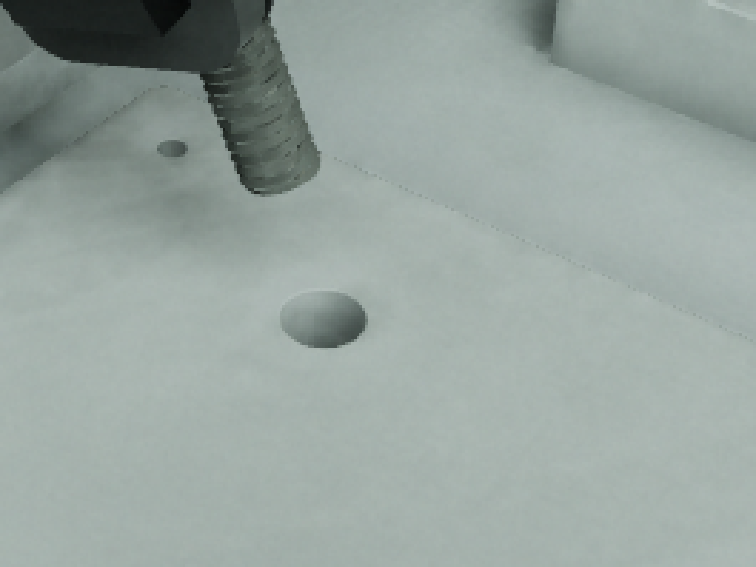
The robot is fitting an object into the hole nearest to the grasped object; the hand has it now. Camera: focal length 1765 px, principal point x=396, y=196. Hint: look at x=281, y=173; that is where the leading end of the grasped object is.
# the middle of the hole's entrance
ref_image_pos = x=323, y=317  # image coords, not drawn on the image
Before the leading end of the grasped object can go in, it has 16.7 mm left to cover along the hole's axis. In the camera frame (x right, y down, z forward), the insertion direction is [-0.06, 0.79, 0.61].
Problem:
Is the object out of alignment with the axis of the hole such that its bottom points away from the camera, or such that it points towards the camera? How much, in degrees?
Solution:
towards, 8°
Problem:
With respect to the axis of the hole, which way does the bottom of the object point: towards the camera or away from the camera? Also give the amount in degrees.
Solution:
towards, 8°
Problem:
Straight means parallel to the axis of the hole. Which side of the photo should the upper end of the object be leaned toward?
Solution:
The right.
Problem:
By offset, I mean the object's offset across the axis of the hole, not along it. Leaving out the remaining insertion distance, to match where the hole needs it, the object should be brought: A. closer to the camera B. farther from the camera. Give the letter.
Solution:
A
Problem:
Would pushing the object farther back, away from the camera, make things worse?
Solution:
Yes
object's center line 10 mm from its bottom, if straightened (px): x=283, y=86
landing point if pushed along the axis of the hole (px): x=277, y=306
